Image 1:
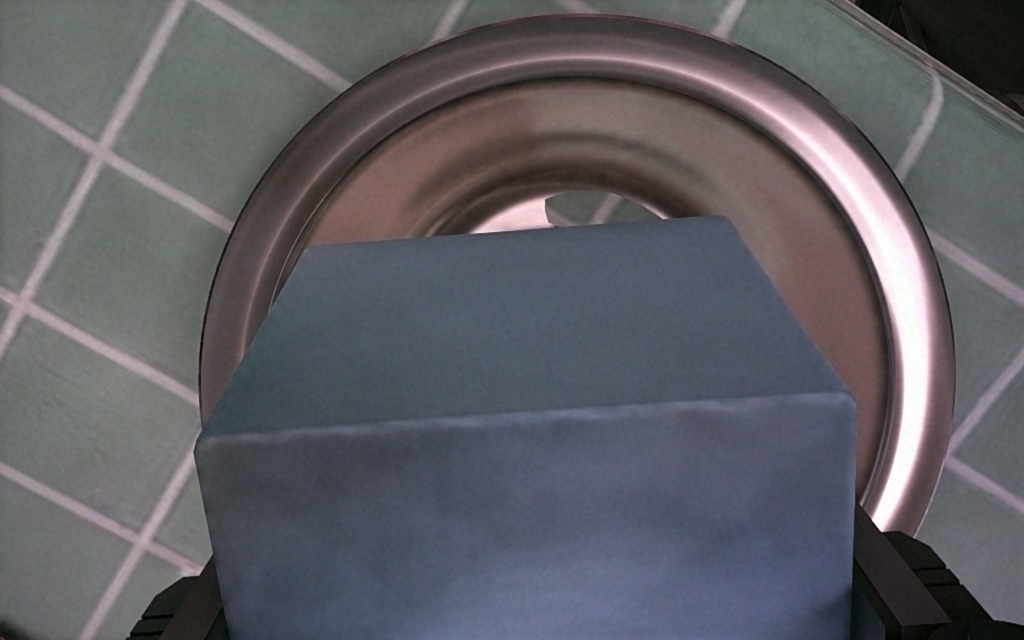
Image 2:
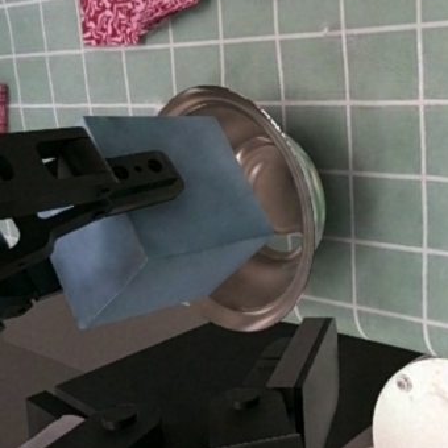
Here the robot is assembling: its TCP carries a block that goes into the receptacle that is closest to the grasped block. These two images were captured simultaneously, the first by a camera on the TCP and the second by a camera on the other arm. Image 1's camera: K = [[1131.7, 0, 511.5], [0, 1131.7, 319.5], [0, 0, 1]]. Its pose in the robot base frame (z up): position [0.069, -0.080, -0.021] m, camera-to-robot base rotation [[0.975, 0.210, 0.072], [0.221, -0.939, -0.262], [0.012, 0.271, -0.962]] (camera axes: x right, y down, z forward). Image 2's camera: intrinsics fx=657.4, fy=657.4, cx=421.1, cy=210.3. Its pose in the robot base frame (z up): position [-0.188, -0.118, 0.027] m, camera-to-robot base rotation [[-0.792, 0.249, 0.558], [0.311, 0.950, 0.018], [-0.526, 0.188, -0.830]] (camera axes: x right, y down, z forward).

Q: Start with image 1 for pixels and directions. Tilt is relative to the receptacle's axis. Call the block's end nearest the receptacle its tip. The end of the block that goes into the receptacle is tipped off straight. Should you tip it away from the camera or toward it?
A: away

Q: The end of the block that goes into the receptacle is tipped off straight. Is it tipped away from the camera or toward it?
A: toward

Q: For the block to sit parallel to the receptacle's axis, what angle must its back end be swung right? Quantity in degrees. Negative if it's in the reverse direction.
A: 1

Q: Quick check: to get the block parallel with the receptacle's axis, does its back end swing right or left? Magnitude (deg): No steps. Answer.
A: Right, 1°

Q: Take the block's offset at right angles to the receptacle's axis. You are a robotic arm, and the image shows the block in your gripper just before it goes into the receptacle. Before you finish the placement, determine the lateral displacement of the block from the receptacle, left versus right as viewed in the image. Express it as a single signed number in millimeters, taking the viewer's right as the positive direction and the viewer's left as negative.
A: -8.5 mm

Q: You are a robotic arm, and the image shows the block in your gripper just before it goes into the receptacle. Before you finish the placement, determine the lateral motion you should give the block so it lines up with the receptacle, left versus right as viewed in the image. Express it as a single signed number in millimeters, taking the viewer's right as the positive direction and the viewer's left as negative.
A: +8.5 mm

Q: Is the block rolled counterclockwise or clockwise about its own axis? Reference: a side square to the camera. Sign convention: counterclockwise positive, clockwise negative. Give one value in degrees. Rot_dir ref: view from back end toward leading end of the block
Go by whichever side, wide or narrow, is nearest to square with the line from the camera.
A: 1

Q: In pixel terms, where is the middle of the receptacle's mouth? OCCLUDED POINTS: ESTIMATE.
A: [579, 407]

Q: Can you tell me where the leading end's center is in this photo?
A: [532, 430]

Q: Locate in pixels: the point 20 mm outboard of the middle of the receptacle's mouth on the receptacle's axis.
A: [587, 450]

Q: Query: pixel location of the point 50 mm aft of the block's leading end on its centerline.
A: [543, 606]

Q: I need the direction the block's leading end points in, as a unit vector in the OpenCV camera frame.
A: [-0.01, -0.35, 0.94]

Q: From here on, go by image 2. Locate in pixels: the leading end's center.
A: [210, 209]

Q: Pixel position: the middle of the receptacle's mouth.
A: [219, 212]

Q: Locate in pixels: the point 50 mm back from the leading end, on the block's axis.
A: [120, 221]

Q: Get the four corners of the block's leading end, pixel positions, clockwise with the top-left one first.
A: [215, 114], [276, 234], [206, 298], [153, 187]

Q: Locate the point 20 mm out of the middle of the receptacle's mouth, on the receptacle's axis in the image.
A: [188, 219]

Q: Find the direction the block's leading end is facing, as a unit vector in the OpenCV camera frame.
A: [0.56, -0.11, 0.82]

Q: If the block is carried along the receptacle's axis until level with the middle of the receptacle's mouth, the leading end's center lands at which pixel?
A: [227, 205]

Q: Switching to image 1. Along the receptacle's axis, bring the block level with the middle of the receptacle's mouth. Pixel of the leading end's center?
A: [530, 407]
